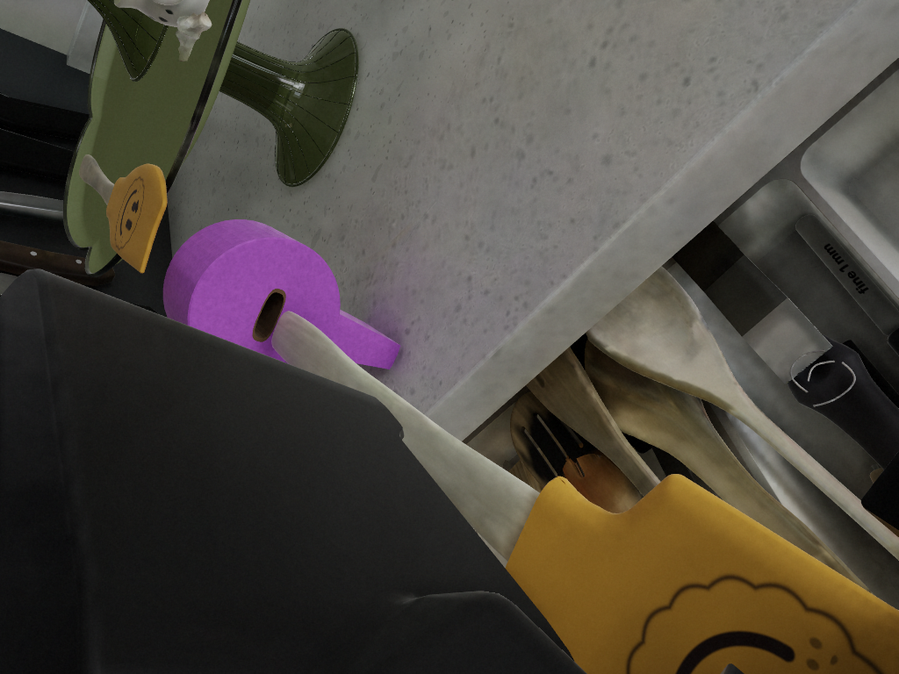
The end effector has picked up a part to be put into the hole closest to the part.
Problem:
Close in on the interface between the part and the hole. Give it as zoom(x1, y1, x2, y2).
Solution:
zoom(230, 280, 340, 390)
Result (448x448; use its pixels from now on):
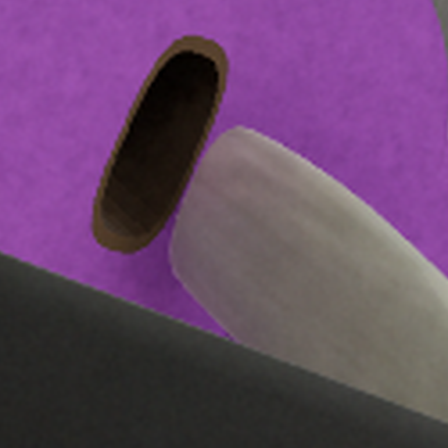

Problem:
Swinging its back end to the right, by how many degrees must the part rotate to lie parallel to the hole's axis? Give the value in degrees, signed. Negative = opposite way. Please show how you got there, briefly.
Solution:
Leading end at (203, 192)
50 mm back along its center line: (375, 338)
If it were straight, that would be at (398, 350)
The difference has a component of 22.3 px to the left
At about 9.72 px/mm, that's 22.3 / 9.72 = 2.3 mm
Its back end leans asin(2.3 / 50) = 3° that way, so its leading end points to the right
Final answer: +3

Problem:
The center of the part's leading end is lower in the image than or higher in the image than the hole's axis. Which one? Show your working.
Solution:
Leading end at (203, 192), hole at (160, 144)
Gap along the axis ≈ 9.1 mm
Pushed straight in, it lands at (173, 167)
Its miss has a component of 25.4 px toward the bottom of the picture
Scale that way ≈ 8.26 px/mm
Offset = 25.4 / 8.26 = 3.1 mm
Final answer: lower

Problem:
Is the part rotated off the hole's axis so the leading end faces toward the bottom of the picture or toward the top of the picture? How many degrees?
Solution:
2 degrees down

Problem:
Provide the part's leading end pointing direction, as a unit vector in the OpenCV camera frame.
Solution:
[-0.53, -0.29, 0.80]
